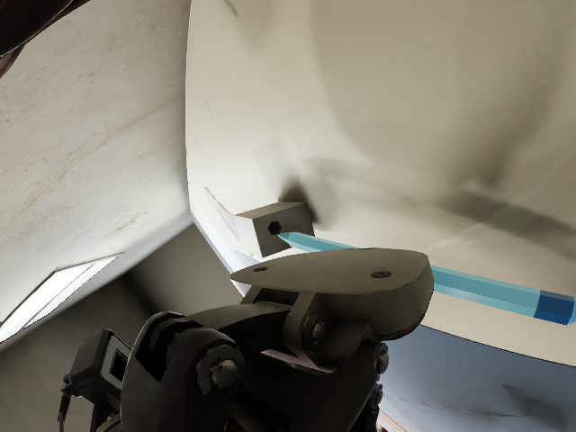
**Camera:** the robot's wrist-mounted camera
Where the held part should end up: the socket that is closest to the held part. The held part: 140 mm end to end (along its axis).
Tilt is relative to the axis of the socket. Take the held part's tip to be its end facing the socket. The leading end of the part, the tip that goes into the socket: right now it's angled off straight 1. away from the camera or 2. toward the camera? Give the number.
2

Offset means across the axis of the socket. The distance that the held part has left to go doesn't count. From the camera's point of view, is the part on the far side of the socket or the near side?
The near side

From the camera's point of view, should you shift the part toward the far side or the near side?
The far side

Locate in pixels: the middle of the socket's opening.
(274, 228)

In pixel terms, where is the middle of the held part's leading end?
(277, 234)

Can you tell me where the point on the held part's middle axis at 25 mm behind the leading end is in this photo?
(306, 242)

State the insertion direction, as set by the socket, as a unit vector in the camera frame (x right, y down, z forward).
[-0.41, -0.05, 0.91]

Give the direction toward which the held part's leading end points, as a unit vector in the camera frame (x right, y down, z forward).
[-0.59, -0.11, 0.80]

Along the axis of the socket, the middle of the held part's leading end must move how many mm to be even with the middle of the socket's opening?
11 mm

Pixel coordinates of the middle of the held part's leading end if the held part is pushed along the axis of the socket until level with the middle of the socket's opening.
(270, 232)
